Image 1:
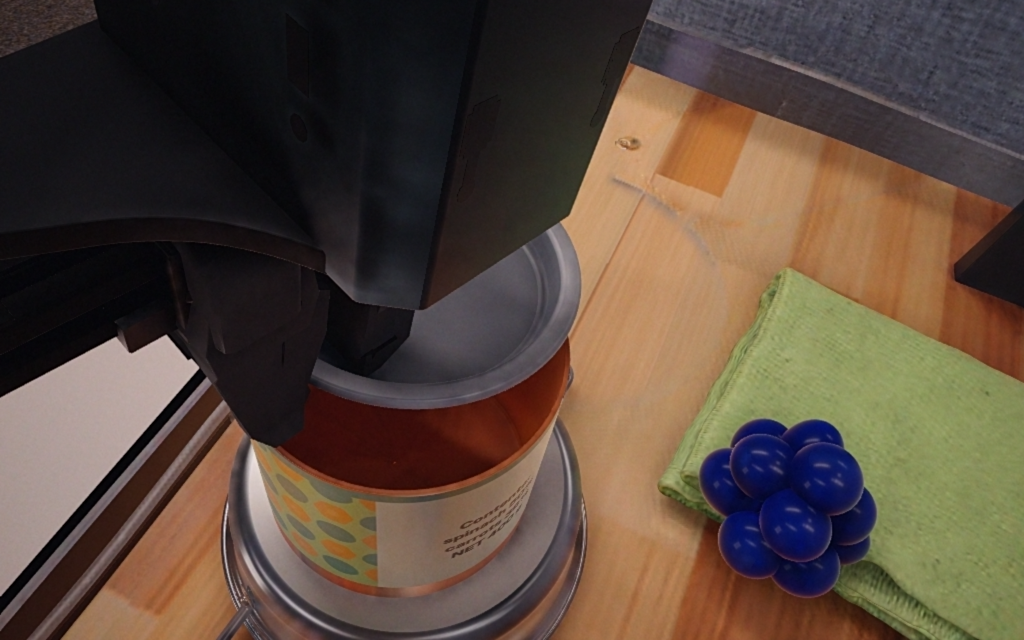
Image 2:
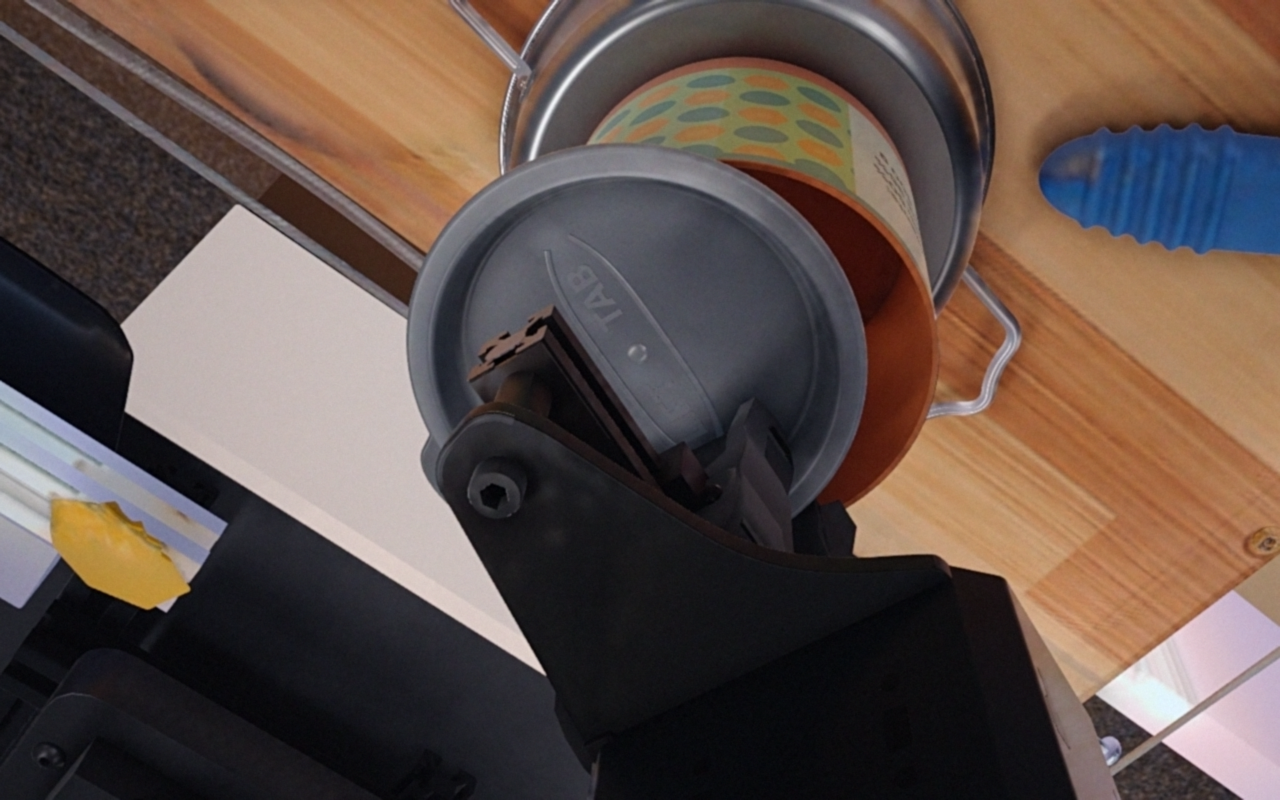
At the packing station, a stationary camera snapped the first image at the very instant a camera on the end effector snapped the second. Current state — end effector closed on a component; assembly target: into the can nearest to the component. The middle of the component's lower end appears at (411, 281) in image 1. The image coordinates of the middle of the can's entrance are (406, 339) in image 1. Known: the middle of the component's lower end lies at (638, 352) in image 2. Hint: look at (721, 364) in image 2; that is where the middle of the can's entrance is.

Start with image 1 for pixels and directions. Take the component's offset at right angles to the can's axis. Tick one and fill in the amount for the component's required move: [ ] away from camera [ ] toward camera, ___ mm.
Toward camera, 12 mm
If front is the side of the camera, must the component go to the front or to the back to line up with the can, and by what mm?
To the front, 12 mm.
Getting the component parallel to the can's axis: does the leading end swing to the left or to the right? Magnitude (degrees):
1.7° right
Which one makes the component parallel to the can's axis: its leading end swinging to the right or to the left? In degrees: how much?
1.7° right
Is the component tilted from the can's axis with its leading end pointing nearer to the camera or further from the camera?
nearer
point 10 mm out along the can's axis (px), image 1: (407, 307)
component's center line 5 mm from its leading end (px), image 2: (633, 367)
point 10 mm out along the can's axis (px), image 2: (718, 398)
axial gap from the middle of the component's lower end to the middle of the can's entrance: 2 mm
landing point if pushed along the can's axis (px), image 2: (639, 345)
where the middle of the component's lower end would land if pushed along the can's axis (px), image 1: (410, 288)
